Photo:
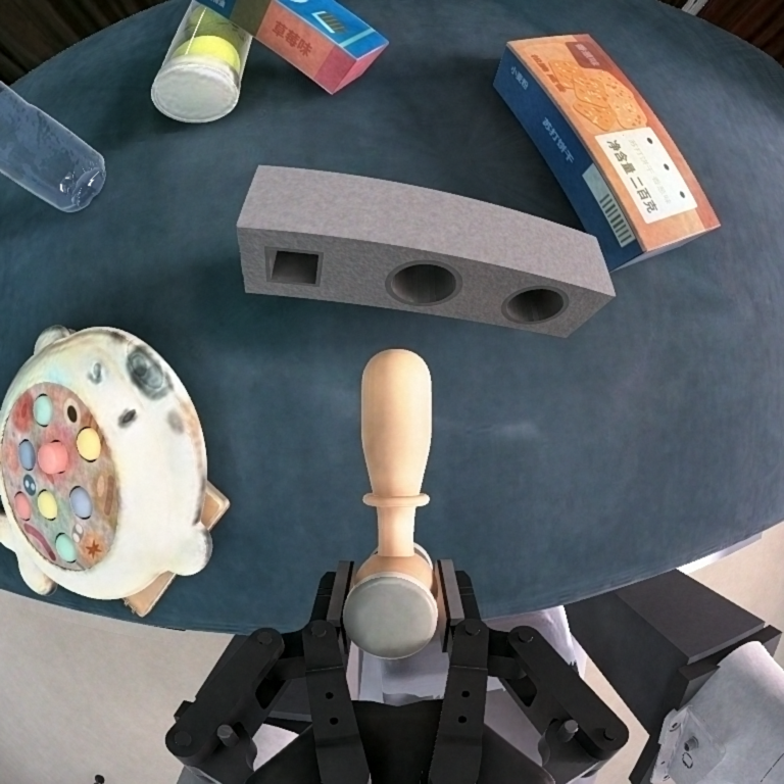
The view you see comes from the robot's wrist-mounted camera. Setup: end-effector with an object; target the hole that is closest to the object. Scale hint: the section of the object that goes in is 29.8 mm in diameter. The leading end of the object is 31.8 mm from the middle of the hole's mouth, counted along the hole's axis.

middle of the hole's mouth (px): (423, 284)
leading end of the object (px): (396, 351)
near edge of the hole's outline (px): (424, 264)
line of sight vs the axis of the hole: 53.0°
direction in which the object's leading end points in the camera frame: [0.00, -0.98, 0.17]
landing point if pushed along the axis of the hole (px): (397, 292)
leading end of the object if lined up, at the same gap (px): (425, 344)

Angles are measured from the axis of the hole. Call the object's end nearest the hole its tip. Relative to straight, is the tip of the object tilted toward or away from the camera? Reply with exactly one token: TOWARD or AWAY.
TOWARD

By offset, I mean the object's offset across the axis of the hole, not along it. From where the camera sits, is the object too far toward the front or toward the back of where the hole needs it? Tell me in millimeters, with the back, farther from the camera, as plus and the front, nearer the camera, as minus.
+6 mm

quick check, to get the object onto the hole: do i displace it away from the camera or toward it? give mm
toward the camera, 6 mm
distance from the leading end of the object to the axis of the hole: 1.4 cm
